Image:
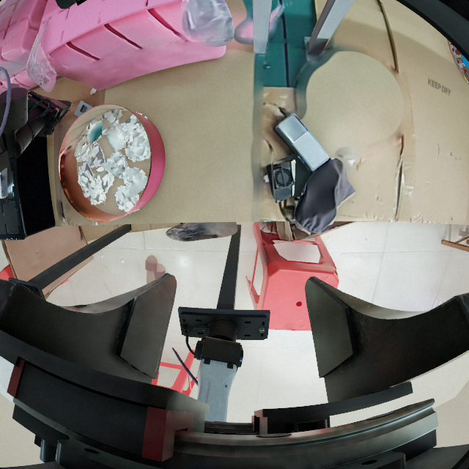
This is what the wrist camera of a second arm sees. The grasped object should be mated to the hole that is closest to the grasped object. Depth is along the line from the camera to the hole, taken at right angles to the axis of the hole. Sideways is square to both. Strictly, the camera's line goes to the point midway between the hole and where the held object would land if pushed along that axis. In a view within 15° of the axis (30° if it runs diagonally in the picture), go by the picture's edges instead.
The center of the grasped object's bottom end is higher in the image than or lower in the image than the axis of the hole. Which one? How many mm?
Unclear from this view: somewhere between 7 mm higher and 5 mm lower. I'd look again from closer, or from another side.
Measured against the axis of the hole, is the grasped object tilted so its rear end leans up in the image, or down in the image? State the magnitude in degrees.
Unclear from this view: probably between 23.0° up and 22.0° down. A closer look or another angle would help.
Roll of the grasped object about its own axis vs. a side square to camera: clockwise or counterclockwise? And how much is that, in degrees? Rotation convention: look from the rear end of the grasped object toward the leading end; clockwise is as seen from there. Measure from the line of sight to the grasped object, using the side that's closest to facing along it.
Can't tell exactly from this view: probably between 48.0° clockwise and 6.0° clockwise. A closer look or another angle would help.
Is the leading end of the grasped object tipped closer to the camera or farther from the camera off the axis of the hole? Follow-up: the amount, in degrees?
Hard to tell from this view: somewhere between 14.0° closer and 31.0° farther. A closer look or another angle would help.
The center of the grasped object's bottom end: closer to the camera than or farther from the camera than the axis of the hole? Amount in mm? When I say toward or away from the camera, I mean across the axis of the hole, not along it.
Unclear from this view: probably between 7 mm closer and 10 mm farther. A closer look or another angle would help.
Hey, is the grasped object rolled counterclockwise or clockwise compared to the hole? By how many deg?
Hard to tell from this view: probably between 31.0° clockwise and 11.0° counterclockwise. A closer look or another angle would help.
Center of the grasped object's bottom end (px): [68, 106]
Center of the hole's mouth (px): [83, 109]
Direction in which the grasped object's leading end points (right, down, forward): [0.06, -0.30, 0.95]
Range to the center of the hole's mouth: 69.1 cm
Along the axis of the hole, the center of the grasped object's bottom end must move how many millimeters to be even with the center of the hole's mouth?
Hard to tell at this size: roughly 35 to 105 mm. A closer look would settle it.
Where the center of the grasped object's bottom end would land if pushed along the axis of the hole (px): [82, 109]
